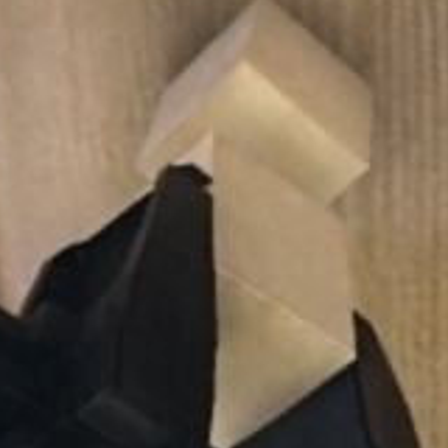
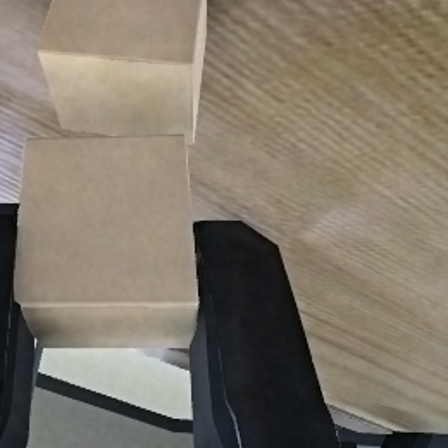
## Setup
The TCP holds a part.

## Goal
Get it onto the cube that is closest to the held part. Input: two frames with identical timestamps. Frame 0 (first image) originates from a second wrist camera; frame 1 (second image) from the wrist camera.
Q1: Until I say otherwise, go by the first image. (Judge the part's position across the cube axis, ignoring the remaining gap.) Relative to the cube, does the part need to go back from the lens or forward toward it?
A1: Forward toward the lens, 4.1 mm.
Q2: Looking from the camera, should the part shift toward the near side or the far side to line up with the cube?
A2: Near side
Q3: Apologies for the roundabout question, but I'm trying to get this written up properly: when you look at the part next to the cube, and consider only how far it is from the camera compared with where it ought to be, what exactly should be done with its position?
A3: Move it closer to the camera
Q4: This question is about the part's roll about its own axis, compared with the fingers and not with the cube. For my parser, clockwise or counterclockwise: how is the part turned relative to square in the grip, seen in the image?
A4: counterclockwise
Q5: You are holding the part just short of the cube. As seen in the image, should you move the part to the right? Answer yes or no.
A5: Yes
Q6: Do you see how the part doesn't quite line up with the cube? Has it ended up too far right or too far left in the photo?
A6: It's ended up too far left.
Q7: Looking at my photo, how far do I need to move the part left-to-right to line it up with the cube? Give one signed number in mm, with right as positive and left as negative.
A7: +2.7 mm
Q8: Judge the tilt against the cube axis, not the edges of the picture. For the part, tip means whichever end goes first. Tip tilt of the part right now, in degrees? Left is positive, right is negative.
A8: +8°
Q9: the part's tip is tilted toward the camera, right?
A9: yes
